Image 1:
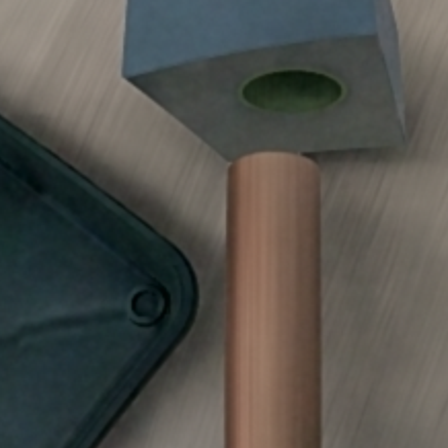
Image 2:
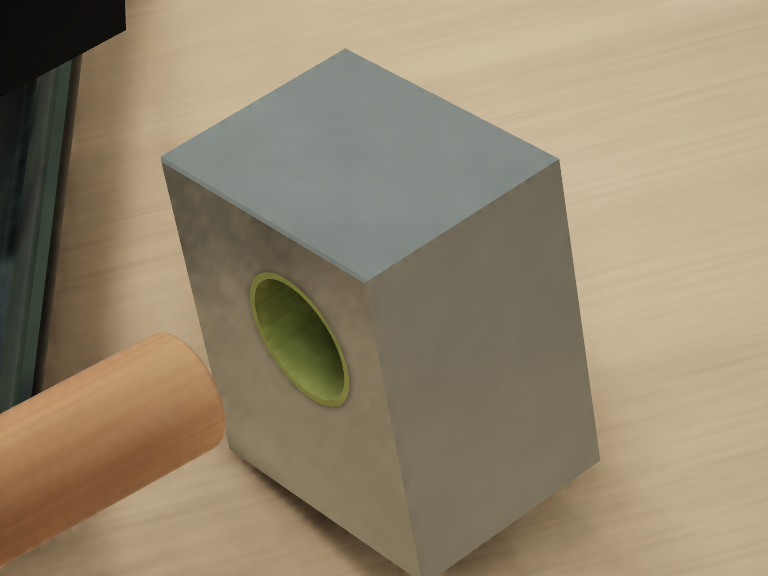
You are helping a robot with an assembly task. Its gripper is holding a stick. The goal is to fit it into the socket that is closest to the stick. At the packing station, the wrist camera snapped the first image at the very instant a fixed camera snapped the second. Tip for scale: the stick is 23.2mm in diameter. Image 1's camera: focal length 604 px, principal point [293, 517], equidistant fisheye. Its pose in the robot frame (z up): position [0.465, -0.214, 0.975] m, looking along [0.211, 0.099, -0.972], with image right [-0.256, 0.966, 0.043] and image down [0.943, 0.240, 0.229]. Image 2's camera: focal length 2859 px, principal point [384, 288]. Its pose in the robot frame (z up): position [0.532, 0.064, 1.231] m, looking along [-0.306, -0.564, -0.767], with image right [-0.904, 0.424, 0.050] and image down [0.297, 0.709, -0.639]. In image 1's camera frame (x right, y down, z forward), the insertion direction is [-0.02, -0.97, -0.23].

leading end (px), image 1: [273, 168]
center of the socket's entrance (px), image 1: [292, 92]
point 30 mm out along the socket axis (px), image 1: [294, 196]
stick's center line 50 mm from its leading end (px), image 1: [273, 359]
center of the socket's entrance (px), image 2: [298, 339]
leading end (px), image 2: [189, 388]
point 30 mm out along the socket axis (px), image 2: [169, 423]
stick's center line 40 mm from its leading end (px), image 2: [4, 487]
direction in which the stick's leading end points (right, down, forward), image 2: [0.76, -0.41, 0.50]
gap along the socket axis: 2.16 cm
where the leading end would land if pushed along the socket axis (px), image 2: [281, 329]
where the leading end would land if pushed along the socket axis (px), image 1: [272, 95]

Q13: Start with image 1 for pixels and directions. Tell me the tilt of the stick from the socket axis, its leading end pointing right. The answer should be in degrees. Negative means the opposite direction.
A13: +1

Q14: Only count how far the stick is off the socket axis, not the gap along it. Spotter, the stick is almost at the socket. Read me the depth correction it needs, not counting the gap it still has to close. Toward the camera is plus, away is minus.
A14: +1.7 mm

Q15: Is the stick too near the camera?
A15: No

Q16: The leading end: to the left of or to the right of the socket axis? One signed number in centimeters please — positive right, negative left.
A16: -0.50

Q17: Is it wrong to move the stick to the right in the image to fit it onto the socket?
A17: No

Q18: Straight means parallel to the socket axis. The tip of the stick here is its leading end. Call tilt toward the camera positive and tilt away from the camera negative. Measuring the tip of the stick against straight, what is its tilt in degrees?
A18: -5°

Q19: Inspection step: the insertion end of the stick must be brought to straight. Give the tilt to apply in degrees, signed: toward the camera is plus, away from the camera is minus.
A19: 5°

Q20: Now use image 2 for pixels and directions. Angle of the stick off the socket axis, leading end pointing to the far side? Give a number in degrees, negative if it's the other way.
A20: +4

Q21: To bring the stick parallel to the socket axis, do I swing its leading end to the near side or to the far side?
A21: near side
